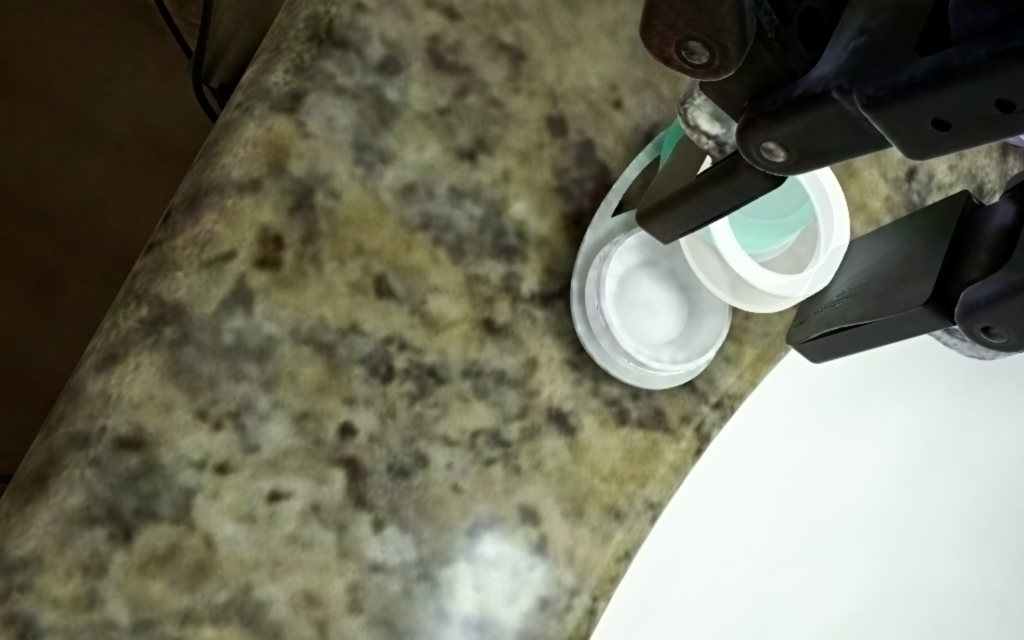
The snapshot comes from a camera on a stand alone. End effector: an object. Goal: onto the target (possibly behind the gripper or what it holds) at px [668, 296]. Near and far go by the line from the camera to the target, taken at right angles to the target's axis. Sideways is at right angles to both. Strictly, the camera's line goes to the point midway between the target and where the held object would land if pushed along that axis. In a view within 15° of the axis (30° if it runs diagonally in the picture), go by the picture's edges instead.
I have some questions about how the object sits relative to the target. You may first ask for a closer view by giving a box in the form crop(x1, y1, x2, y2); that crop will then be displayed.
crop(450, 20, 920, 490)
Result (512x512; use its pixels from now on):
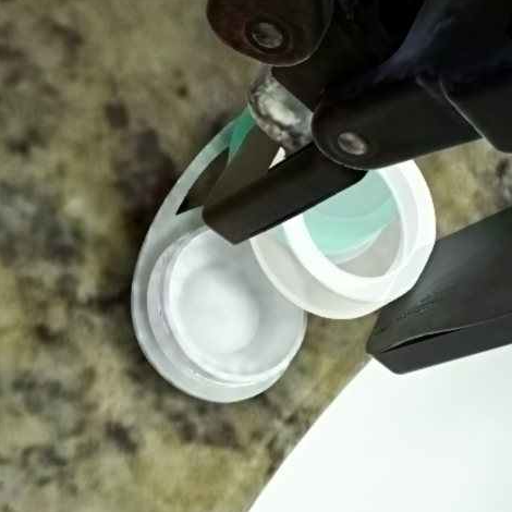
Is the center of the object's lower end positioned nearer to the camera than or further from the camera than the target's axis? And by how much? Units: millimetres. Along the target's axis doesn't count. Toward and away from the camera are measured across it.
17 mm further
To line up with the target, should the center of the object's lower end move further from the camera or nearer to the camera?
Nearer
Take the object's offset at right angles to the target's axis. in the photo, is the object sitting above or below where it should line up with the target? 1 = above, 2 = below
1
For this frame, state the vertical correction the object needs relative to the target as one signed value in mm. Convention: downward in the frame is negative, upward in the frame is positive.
-5 mm
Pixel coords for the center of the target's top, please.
(237, 300)
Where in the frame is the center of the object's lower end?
(329, 224)
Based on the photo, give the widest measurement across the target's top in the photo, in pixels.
164
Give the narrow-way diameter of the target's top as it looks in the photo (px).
140
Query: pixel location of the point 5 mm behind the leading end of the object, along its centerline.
(346, 216)
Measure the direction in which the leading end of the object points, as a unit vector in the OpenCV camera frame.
[-0.40, 0.20, 0.90]
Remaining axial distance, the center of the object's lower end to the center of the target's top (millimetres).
7 mm
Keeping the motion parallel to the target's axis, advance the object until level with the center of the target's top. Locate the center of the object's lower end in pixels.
(304, 236)
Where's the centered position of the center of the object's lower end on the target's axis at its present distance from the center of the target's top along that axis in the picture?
(261, 290)
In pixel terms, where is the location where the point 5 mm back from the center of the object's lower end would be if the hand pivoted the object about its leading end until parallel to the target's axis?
(346, 216)
